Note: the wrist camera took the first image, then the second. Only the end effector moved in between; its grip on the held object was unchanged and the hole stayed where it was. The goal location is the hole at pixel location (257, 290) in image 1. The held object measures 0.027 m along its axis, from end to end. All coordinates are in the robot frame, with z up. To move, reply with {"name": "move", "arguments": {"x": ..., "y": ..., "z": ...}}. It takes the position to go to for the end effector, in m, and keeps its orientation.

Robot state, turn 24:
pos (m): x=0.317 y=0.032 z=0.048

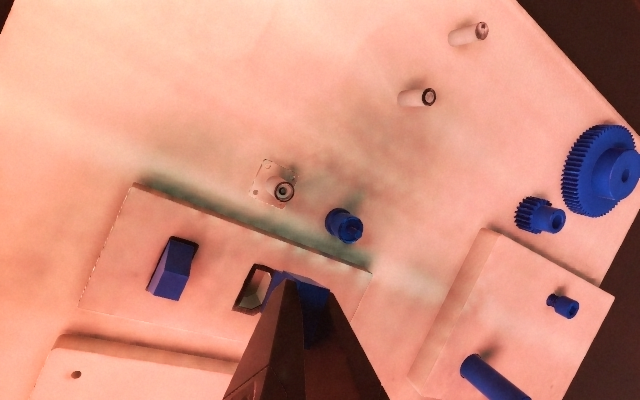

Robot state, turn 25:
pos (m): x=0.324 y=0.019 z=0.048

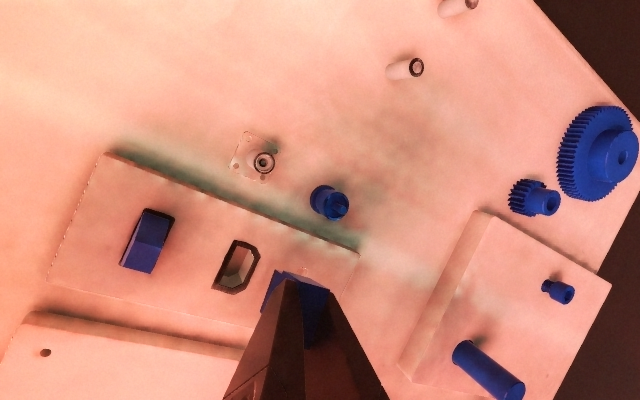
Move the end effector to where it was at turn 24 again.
{"name": "move", "arguments": {"x": 0.317, "y": 0.032, "z": 0.048}}

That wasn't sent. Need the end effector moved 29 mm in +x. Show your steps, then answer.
Now at x=0.324 y=0.019 z=0.048
Move by x=0.029 y=0.000 z=0.000
x: 0.324 + 0.029 = 0.353
y: 0.019 + 0.000 = 0.019
z: 0.048 + 0.000 = 0.048
Final answer: {"name": "move", "arguments": {"x": 0.353, "y": 0.019, "z": 0.048}}
